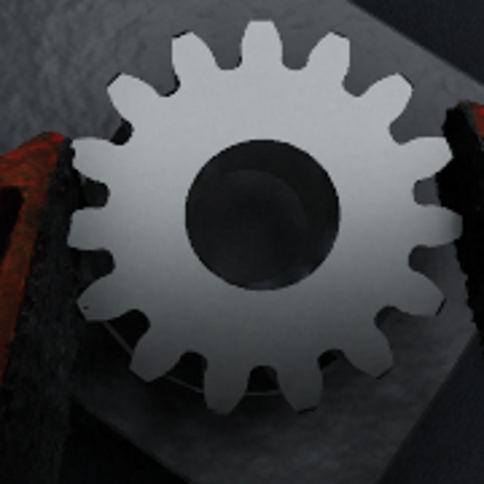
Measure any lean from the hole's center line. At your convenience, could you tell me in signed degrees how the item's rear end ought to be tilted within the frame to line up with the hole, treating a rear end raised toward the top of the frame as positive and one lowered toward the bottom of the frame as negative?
+6°
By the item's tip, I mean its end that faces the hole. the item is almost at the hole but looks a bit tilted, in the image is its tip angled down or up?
its tip is angled up.
